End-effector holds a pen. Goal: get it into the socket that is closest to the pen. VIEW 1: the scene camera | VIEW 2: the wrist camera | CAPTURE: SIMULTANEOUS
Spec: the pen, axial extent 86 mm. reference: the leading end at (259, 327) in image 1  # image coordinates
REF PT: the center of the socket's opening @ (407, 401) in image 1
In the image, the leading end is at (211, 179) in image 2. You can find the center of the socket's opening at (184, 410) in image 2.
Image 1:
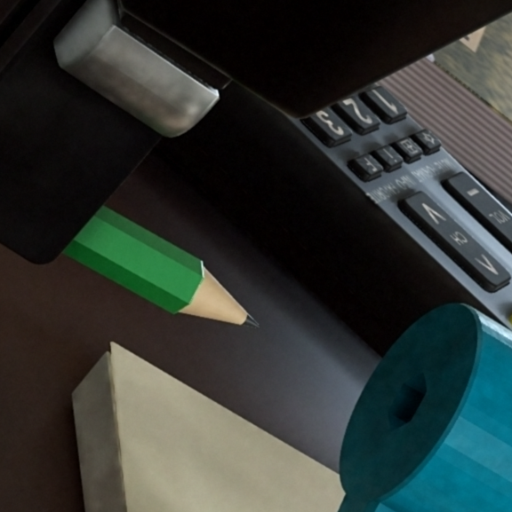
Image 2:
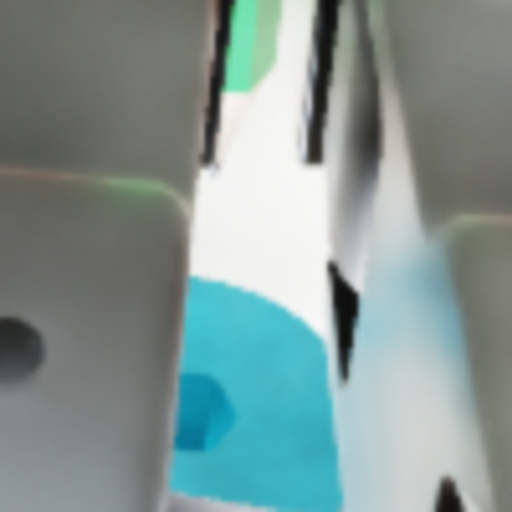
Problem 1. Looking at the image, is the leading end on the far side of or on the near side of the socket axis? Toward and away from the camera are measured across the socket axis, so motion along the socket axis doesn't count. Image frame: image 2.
far side

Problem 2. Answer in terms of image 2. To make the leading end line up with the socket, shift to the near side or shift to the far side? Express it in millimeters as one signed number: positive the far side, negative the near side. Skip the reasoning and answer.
-1.7

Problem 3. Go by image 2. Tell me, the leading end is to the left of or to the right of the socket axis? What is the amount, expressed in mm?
0.1 mm right

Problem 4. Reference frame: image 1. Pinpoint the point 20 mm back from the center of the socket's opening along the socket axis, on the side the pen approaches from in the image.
(286, 330)

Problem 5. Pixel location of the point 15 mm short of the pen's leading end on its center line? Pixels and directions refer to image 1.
(164, 274)

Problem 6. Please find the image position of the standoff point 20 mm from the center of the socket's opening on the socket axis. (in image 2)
(204, 225)

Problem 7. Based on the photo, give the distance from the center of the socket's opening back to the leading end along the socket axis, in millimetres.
23.2

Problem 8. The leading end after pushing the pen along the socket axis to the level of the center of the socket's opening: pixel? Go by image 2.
(187, 394)

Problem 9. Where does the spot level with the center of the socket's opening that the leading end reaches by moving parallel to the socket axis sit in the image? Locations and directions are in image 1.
(399, 409)
